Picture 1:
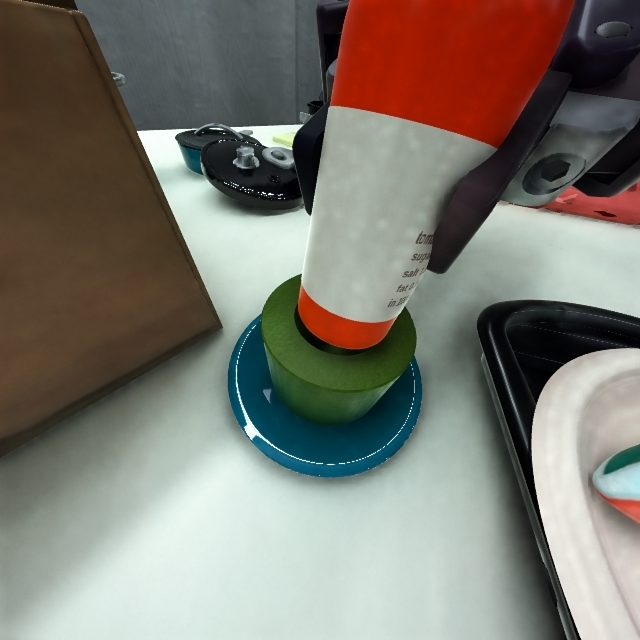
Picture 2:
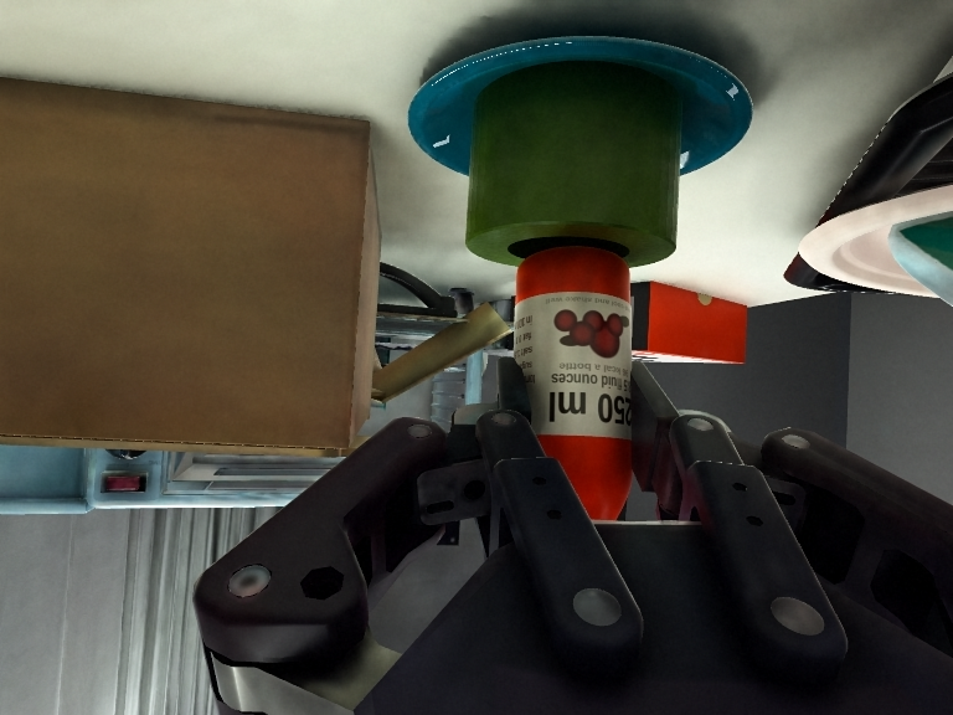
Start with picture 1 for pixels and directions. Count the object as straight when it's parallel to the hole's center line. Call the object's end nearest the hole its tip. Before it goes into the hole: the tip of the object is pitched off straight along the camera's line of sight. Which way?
Toward the lens
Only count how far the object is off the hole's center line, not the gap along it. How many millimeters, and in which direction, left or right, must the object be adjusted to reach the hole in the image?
0.8 mm, left
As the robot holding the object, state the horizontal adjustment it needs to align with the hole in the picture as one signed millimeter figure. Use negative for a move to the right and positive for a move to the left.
+0.8 mm
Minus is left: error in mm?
0.8 mm
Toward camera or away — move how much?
3.7 mm away from the camera.
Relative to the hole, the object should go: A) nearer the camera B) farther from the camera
B
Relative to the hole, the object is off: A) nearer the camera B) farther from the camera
A
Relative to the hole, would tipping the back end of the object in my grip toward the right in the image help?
No
